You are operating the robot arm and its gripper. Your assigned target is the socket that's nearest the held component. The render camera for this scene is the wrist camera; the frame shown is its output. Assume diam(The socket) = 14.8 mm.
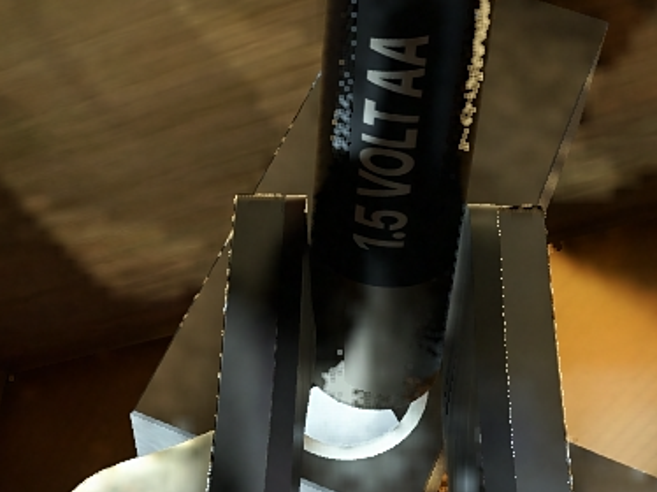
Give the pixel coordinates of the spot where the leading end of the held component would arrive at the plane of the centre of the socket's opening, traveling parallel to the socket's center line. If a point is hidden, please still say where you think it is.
(368, 387)
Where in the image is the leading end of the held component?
(370, 370)
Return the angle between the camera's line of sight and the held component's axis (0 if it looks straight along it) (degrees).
43
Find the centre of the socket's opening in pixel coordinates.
(344, 381)
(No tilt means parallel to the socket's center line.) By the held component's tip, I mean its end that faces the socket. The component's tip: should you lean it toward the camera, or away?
away
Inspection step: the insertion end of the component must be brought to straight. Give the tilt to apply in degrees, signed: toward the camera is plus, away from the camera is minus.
-15°
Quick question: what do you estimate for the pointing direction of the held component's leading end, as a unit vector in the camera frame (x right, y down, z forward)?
[-0.05, 0.78, 0.63]
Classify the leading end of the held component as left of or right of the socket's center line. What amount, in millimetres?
2.6 mm right
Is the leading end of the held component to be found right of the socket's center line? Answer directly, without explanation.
Yes
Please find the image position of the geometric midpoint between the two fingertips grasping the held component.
(382, 259)
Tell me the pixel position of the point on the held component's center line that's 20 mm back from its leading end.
(386, 223)
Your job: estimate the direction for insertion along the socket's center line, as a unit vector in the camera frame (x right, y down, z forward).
[-0.03, 0.59, 0.81]
